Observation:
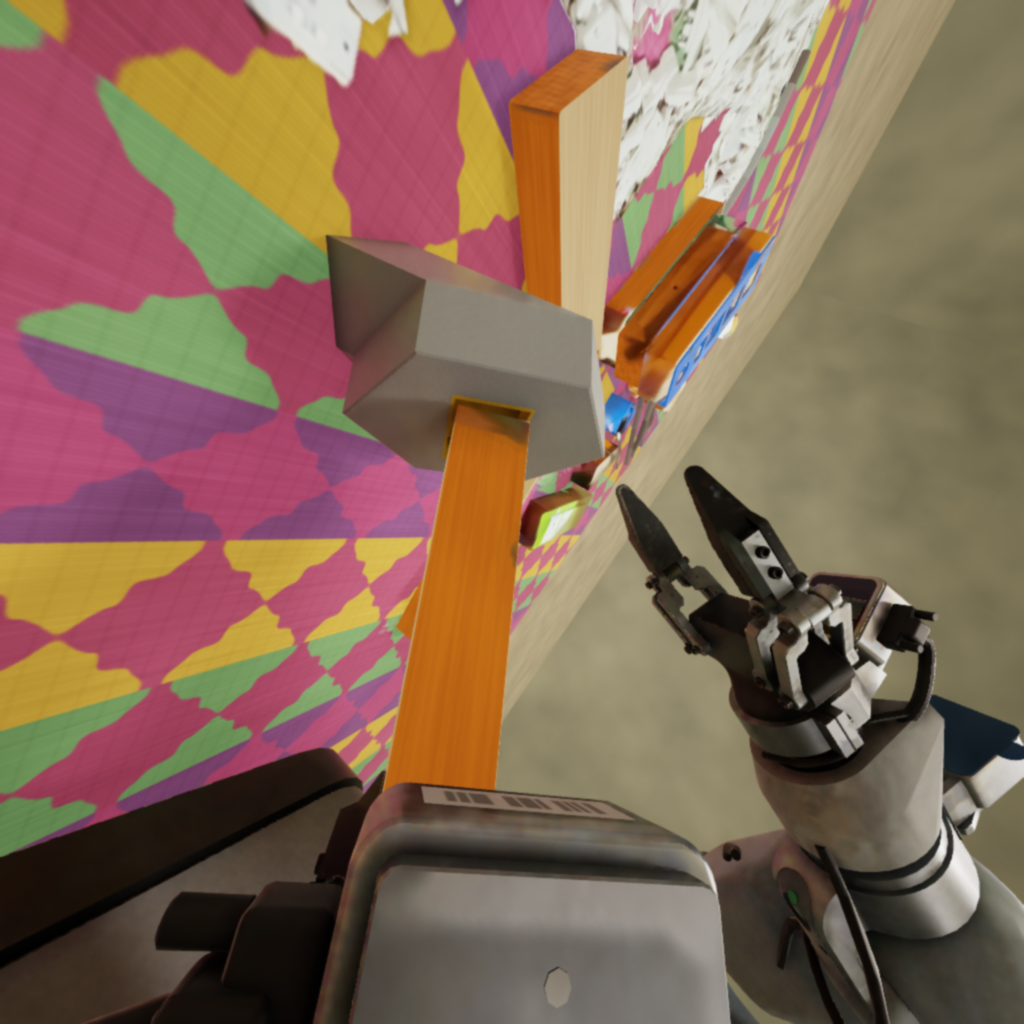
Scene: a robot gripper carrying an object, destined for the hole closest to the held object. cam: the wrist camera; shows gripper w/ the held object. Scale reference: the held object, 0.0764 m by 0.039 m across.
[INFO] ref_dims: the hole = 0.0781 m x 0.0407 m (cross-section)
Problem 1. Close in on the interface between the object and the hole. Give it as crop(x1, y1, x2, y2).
crop(160, 260, 710, 810)
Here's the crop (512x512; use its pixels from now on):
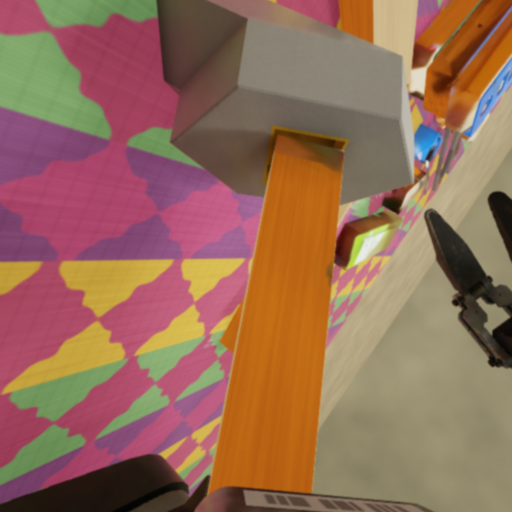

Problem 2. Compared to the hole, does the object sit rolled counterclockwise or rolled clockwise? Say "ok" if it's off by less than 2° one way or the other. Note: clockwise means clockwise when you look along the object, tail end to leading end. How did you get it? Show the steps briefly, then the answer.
Across its leading end, its midline runs from [270, 170] to [328, 183]
Matched to the hole, that would run from [270, 170] to [328, 183]
So it's rolled about 0°
Answer: ok

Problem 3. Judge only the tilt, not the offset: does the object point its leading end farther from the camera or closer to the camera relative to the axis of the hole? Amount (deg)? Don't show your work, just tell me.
9° farther

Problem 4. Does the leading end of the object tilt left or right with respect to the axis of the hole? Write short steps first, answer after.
Leading end at [299, 176]
50 mm back along its center line: [288, 246]
If it were straight, that would be at [292, 250]
The difference has a component of 3.9 px left
At about 1.65 px/mm, that's 3.9 / 1.65 = 2.4 mm
Its tail end leans asin(2.4 / 50) = 3° that way, so its leading end points right
Answer: right

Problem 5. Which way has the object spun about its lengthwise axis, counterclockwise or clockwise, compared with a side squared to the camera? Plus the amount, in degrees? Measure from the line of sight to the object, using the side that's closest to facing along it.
6° clockwise

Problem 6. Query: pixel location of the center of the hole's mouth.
[299, 165]

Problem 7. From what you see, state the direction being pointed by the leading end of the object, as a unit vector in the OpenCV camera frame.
[0.10, -0.90, 0.43]

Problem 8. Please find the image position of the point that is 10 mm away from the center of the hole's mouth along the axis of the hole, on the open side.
[298, 179]

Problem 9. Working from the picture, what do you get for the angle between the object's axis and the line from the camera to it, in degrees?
57

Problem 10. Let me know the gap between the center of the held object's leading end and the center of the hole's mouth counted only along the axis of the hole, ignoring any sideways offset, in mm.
8.3

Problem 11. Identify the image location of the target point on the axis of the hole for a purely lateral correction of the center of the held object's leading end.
[298, 176]

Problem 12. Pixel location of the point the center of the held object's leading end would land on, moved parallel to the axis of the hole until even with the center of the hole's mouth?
[300, 165]
